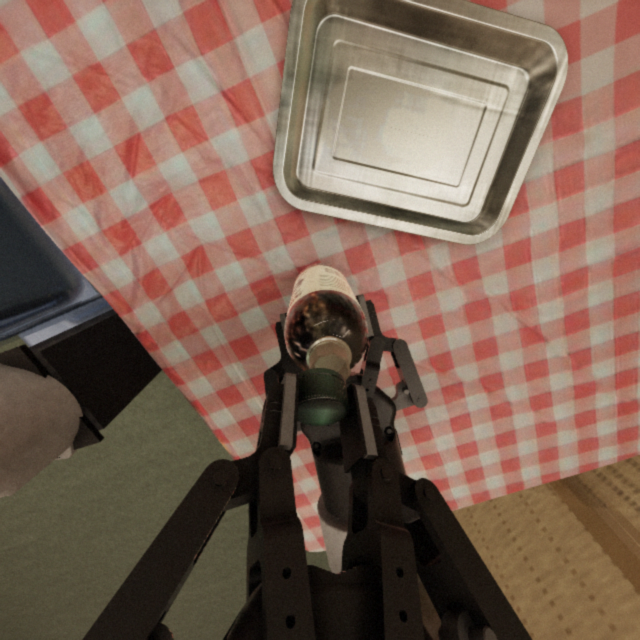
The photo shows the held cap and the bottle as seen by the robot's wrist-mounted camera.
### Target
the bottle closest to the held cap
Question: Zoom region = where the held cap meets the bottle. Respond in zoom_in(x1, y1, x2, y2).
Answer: zoom_in(240, 320, 360, 440)
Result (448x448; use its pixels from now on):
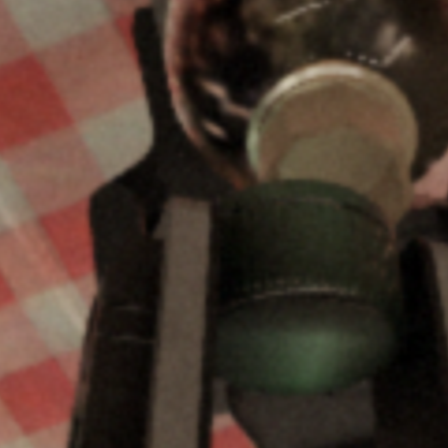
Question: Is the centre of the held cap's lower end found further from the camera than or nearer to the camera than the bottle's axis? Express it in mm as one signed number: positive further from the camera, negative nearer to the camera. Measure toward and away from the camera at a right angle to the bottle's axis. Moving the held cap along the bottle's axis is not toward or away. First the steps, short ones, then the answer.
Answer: Leading end at [293, 240], bottle at [337, 189]
Gap along the axis ≈ 8.3 mm
Pushed straight on, it lands at [292, 209]
Its miss has a component of 15.9 px further from the camera
Scale that way ≈ 5.51 px/mm
Offset = 15.9 / 5.51 = 2.9 mm
Answer: 2.9
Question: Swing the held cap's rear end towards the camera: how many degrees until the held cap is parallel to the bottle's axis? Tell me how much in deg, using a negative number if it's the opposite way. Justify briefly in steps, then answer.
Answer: If it were straight, the held cap would be seen about 35° from end-on
It's seen about 55° from end-on
Its rear end leans 55 - 35 = 20° further from the camera, so its leading end points nearer to the camera
Answer: 20
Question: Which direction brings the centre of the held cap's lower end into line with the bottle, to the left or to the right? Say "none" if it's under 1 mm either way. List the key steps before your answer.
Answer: Leading end at [293, 240], bottle at [337, 189]
Gap along the axis ≈ 8.3 mm
Pushed straight on, it lands at [292, 209]
Its miss has a component of 46.2 px to the left
Scale that way ≈ 6.42 px/mm
Offset = 46.2 / 6.42 = 7.2 mm
Answer: right
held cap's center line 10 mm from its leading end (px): [295, 300]
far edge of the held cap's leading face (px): [300, 295]
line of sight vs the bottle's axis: 32°
